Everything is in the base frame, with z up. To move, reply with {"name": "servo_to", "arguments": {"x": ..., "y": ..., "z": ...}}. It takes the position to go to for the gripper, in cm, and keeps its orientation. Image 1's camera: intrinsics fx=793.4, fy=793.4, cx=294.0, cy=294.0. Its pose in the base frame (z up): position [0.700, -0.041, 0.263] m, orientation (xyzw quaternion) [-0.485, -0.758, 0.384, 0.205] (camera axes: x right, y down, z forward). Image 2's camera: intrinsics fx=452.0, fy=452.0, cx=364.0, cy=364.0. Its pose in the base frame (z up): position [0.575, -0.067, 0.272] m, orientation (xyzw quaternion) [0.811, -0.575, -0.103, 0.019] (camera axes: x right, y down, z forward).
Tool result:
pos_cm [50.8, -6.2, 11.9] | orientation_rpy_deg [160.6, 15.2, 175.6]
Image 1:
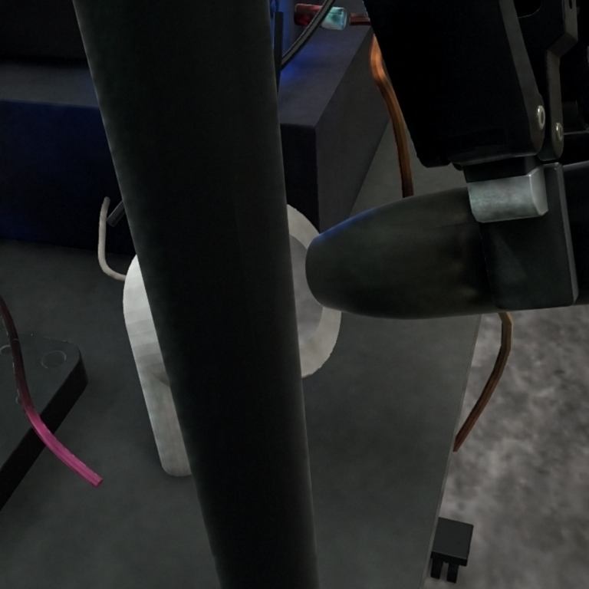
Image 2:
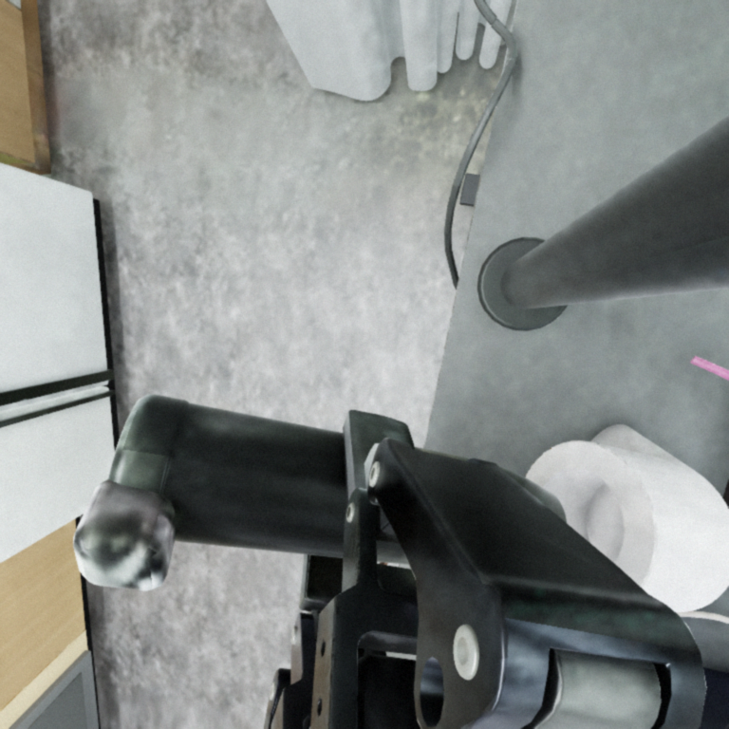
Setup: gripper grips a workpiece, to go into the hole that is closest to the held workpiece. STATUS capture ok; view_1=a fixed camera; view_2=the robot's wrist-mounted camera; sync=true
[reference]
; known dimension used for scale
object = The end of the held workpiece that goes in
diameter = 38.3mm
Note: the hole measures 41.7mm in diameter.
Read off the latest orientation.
[160.6, 15.2, 175.6]
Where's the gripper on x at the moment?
50.8 cm
